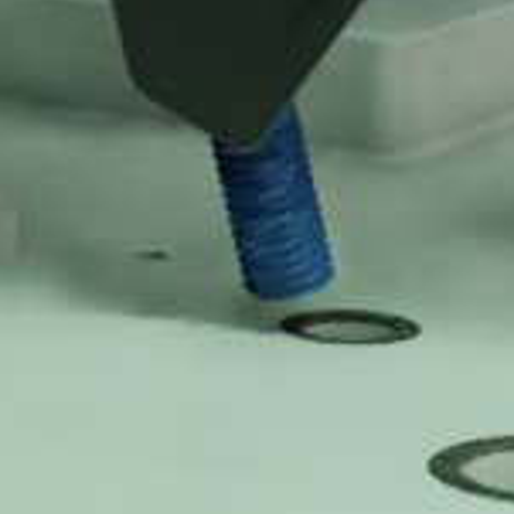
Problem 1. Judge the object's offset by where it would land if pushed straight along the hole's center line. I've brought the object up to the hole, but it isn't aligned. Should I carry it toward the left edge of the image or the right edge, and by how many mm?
The right edge, 5.5 mm
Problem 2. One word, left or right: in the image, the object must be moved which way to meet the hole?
right
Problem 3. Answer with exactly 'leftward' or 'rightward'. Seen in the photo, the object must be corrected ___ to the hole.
rightward
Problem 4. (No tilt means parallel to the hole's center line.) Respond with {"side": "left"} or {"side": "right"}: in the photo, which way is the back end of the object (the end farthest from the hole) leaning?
{"side": "left"}
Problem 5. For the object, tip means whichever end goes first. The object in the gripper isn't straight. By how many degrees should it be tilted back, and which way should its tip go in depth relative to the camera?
13.1°, tip toward the camera
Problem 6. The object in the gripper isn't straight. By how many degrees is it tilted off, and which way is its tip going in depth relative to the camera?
13.1°, tip away from the camera
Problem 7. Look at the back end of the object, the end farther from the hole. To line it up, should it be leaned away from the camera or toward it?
Away
